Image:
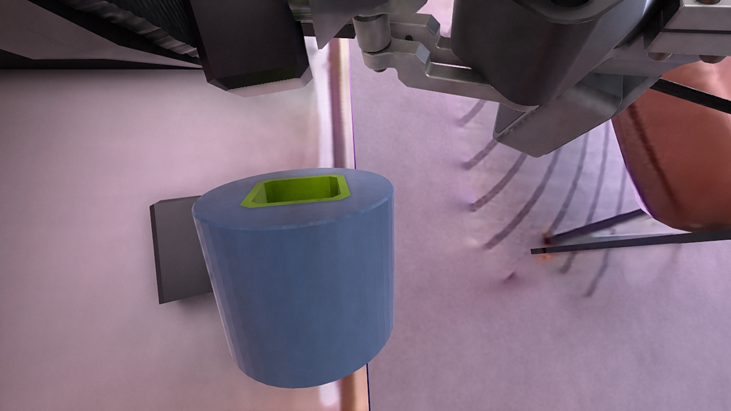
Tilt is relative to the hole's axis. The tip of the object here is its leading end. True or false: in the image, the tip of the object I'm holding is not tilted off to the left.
True

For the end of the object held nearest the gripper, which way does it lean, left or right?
left

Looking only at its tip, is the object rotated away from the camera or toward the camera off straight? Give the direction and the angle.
Toward the camera, 5.0°

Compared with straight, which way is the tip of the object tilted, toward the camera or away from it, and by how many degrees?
Toward the camera, 5.0°

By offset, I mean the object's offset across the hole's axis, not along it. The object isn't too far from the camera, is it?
No, it isn't.

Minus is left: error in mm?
-4 mm

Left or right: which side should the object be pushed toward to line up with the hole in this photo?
right

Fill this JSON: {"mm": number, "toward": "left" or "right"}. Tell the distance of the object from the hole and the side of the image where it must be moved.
{"mm": 4, "toward": "right"}
